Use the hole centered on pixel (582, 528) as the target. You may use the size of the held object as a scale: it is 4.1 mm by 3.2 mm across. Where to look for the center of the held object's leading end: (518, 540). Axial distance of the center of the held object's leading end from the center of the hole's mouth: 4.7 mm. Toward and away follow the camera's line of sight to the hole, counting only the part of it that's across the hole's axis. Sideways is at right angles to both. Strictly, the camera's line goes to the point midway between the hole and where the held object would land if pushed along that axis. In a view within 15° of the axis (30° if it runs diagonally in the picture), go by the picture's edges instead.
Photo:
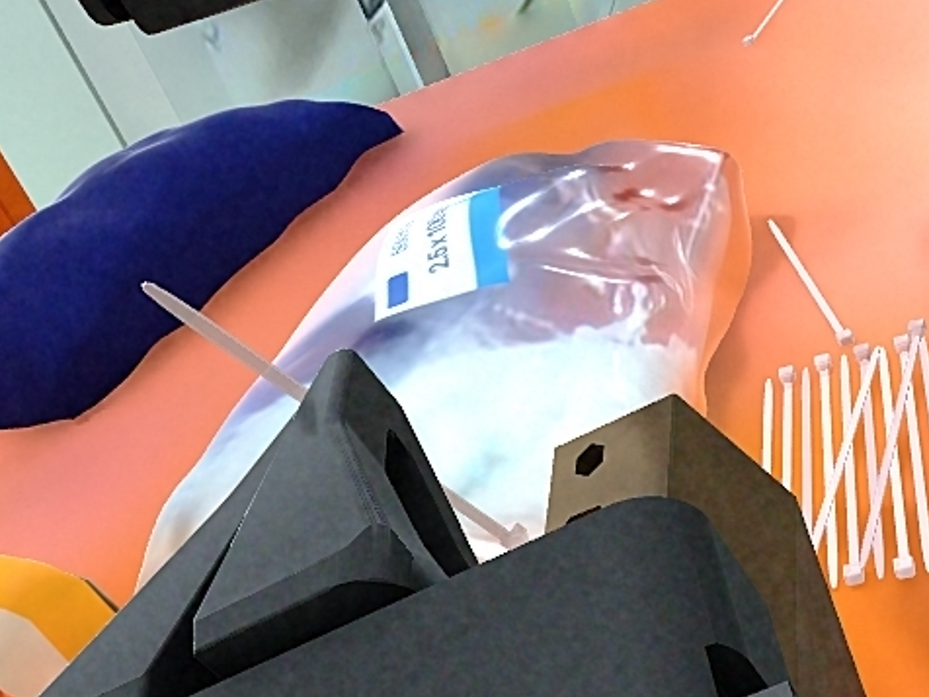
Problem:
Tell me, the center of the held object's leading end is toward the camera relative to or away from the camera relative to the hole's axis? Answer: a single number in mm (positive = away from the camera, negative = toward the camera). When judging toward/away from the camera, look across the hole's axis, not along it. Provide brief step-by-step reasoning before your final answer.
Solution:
Leading end at (518, 540), hole at (582, 528)
Gap along the axis ≈ 4.7 mm
Pushed straight in, it lands at (537, 553)
Its miss has a component of 22.5 px away from the camera
Scale that way ≈ 3.6 px/mm
Offset = 22.5 / 3.6 = 6.2 mm
Answer: 6.2
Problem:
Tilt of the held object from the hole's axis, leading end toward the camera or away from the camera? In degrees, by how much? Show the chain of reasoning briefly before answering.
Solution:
If it were straight, the held object would be seen about 55° from end-on
It's seen about 30° from end-on
Its rear end leans 55 - 30 = 25° toward the camera, so its leading end points away from the camera
Answer: away, 25°
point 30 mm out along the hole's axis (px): (456, 436)
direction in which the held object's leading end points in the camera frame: [0.48, 0.31, 0.82]
